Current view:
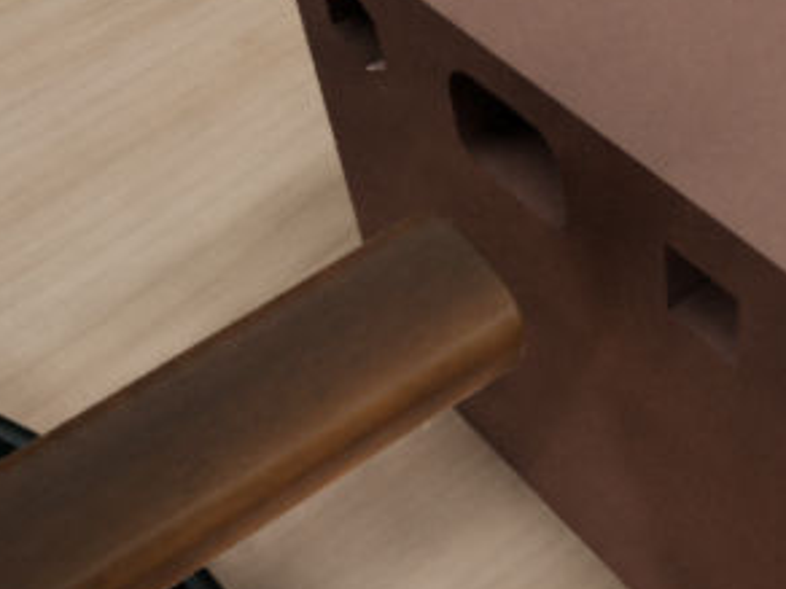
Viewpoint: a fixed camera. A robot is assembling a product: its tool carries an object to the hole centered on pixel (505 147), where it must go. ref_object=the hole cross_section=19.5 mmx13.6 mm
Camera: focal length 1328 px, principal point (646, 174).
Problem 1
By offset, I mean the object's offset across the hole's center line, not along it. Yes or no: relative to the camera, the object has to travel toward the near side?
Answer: No
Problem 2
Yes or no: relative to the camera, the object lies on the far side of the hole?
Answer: No
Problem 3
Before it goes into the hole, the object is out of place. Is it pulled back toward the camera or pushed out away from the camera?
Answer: Pulled back
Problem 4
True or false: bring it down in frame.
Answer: False
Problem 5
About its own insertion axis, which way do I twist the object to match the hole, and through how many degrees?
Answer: Counterclockwise, through 17 degrees.
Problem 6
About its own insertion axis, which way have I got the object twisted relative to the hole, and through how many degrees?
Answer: Clockwise, through 17 degrees.
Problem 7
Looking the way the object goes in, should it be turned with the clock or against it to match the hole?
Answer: Against it
